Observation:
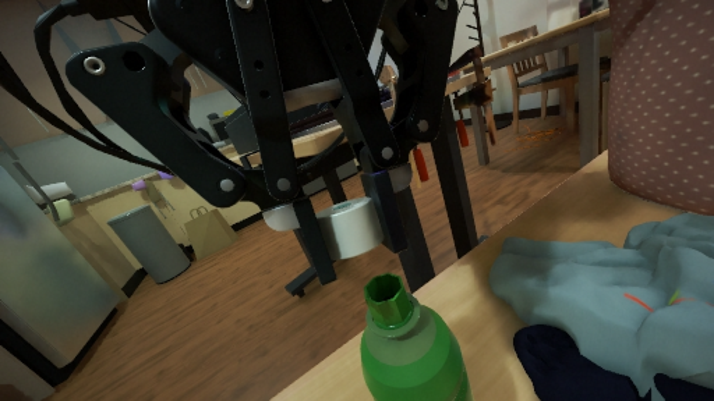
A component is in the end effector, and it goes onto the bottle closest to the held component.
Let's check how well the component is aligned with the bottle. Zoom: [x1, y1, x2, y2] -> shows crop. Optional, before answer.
[240, 171, 470, 401]
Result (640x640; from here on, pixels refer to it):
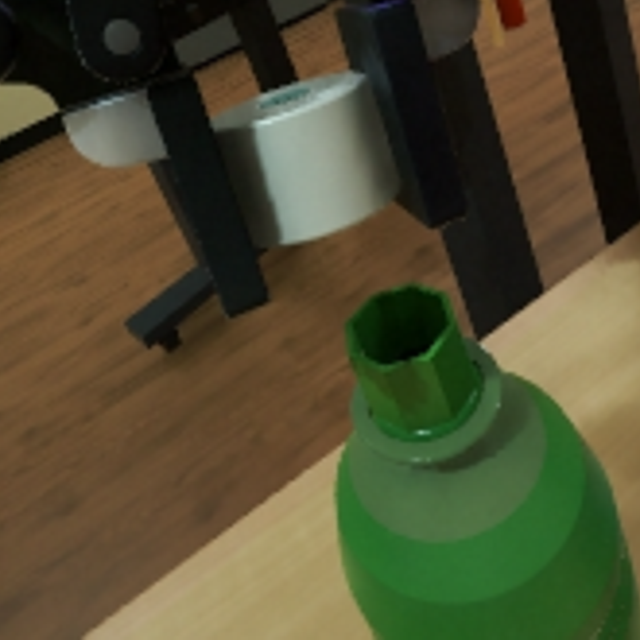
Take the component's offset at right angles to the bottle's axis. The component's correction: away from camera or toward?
Away from the camera.
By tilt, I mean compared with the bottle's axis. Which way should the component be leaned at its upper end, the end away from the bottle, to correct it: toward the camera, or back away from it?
Toward the camera
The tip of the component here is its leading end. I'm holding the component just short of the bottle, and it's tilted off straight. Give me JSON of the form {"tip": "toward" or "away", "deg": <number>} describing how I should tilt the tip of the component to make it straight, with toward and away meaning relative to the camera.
{"tip": "away", "deg": 11.4}
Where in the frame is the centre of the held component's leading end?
(320, 207)
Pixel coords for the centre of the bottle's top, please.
(398, 323)
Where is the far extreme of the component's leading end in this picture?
(312, 184)
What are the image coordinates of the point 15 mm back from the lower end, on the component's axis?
(294, 128)
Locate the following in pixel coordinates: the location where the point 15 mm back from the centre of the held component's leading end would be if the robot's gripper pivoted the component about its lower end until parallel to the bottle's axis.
(291, 134)
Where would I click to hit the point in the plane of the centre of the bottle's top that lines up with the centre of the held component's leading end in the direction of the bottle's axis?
(383, 361)
